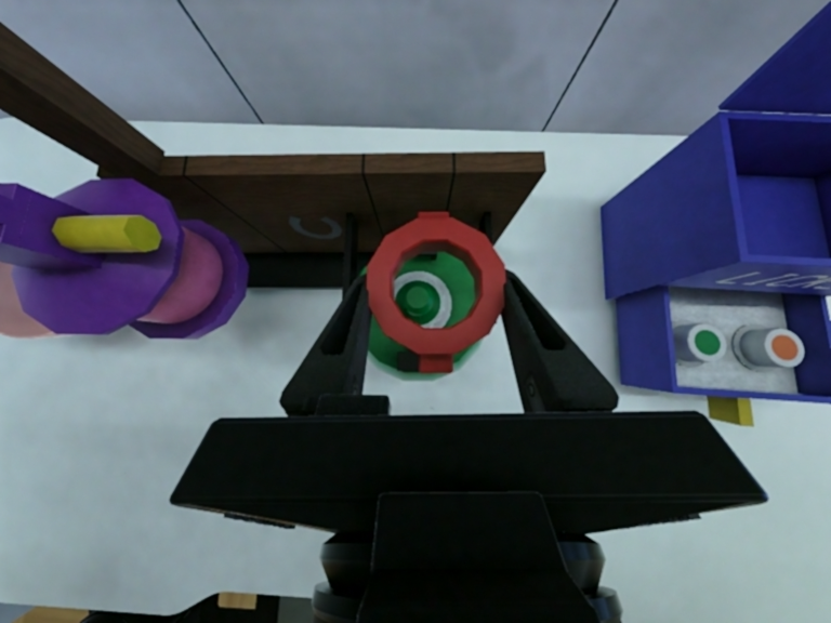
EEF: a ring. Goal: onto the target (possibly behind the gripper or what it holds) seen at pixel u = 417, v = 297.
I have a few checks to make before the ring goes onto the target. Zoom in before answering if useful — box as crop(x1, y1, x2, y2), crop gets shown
crop(360, 120, 590, 350)
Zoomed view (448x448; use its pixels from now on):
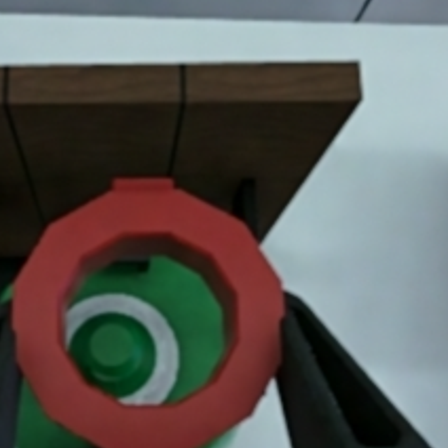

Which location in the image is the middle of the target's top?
(112, 344)

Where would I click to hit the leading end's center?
(144, 331)

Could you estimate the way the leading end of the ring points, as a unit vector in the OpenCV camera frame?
[0.02, 0.14, 0.99]

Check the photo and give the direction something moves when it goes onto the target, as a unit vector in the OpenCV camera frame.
[0.02, 0.16, 0.99]

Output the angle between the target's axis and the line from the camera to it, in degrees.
12.4

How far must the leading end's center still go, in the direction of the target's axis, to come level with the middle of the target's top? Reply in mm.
Unclear from nearly end-on: roughly 19 to 36 mm. A look from the side would settle it.

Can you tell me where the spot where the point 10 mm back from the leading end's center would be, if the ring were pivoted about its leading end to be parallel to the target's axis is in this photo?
(146, 320)

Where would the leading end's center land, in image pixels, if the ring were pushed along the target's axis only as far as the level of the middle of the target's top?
(138, 355)

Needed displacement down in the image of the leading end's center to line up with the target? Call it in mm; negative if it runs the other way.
-3.5

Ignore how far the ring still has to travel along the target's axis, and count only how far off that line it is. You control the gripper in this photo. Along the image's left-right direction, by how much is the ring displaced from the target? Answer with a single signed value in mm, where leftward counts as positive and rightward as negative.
-8.5 mm

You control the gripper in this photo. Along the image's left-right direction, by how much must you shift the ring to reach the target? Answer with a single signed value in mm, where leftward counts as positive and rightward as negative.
+8.5 mm

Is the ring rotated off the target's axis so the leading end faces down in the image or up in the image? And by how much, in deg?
1.1° up
